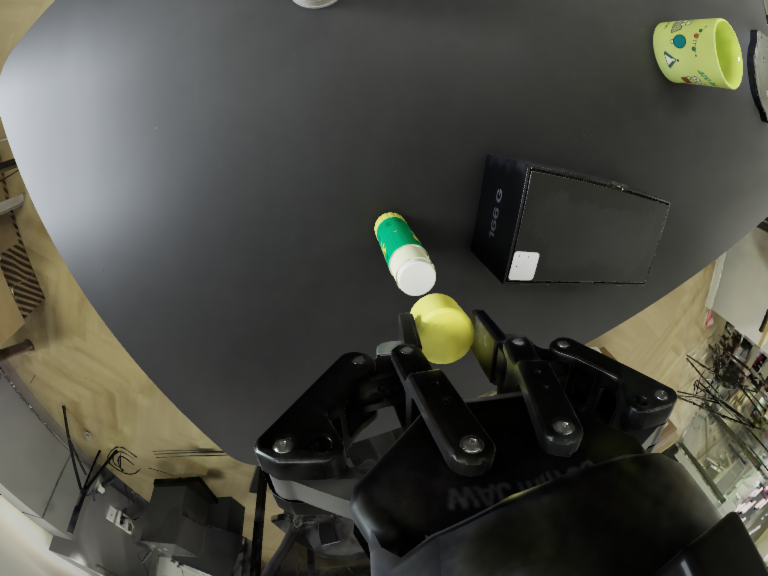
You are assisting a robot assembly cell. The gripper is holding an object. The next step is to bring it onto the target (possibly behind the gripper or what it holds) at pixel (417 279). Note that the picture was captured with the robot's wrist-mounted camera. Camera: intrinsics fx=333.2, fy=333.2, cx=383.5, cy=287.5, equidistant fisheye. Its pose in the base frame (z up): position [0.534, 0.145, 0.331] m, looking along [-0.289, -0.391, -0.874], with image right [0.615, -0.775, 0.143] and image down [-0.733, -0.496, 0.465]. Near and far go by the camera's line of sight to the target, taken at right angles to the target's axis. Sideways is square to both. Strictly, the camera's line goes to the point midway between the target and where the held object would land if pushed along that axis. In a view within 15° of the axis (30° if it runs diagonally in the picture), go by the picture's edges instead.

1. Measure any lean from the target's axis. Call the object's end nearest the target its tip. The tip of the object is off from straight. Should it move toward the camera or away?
toward

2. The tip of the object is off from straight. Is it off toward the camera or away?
away

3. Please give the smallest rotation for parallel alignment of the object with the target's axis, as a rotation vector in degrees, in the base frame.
[14, -8, 0]

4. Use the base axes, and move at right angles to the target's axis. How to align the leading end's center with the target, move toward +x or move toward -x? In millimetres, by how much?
5.9 mm +x

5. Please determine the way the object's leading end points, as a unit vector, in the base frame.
[-0.13, -0.25, -0.96]

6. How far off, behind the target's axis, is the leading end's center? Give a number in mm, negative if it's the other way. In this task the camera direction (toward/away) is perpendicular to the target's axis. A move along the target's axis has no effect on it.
10.9

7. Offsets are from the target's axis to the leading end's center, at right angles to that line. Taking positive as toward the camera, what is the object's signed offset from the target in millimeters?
-10.9 mm

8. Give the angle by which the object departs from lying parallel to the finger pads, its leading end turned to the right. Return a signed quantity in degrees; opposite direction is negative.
0

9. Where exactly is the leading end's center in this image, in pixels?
(435, 319)

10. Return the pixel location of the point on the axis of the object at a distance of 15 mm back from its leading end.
(440, 328)

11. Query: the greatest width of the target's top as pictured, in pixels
39

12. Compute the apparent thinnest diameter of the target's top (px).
34

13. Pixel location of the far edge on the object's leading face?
(446, 340)

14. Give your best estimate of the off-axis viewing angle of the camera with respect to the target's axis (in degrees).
30

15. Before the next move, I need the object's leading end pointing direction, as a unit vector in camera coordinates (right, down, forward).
[-0.03, -0.23, 0.97]

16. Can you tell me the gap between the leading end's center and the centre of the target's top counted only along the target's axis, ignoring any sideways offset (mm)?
31.1

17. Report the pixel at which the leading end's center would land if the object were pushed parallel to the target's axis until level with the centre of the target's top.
(422, 293)

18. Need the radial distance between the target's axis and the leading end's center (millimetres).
11.0
